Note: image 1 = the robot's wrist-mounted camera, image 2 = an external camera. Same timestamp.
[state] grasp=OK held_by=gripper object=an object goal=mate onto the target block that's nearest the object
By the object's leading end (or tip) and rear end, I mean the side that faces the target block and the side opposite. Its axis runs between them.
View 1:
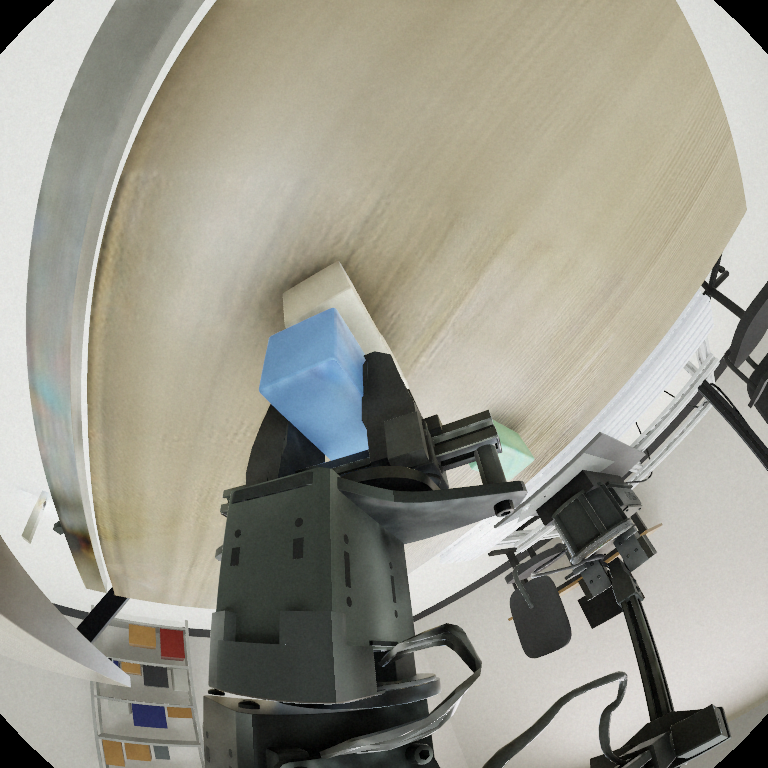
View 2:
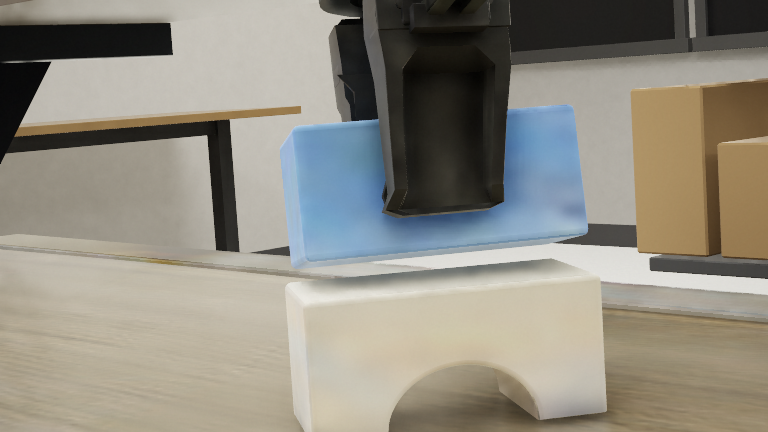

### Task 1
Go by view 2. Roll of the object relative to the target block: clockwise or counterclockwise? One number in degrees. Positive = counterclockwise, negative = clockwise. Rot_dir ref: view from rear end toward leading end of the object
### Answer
0
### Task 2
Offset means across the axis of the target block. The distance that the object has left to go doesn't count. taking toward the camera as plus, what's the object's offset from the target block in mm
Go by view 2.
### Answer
-8 mm
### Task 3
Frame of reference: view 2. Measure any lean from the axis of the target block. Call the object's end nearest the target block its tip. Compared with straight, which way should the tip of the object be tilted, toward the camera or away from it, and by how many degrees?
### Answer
Away from the camera, 10°
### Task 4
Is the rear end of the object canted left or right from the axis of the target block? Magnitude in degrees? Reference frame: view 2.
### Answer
Left, 3°
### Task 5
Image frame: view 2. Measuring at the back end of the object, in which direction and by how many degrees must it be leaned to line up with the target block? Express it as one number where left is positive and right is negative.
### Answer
-3°
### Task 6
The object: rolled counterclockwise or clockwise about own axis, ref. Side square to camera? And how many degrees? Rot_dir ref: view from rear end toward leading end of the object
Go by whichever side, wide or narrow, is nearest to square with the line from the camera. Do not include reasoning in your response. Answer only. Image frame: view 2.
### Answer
Counterclockwise, 13°
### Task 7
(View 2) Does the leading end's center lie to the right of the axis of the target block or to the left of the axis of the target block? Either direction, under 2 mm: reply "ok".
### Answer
ok
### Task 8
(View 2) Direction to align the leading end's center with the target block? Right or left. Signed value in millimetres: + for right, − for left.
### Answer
0
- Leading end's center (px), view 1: (338, 373)
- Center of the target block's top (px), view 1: (354, 361)
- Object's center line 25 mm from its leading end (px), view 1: (340, 421)
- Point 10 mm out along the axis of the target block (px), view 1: (359, 376)
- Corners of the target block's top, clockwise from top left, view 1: (283, 326), (352, 286), (410, 388), (356, 417)
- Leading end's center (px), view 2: (436, 252)
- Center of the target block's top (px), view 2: (438, 278)
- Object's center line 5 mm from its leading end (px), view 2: (434, 229)
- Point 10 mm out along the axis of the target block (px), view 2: (435, 231)
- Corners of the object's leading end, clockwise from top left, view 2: (291, 270), (306, 262), (591, 234), (550, 244)
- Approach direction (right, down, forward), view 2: [0.06, 0.99, 0.10]
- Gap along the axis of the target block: 4 mm
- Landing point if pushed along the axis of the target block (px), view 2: (438, 272)
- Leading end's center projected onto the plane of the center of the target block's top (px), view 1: (337, 367)
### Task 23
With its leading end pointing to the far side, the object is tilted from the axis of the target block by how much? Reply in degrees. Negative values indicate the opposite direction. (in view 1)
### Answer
-3
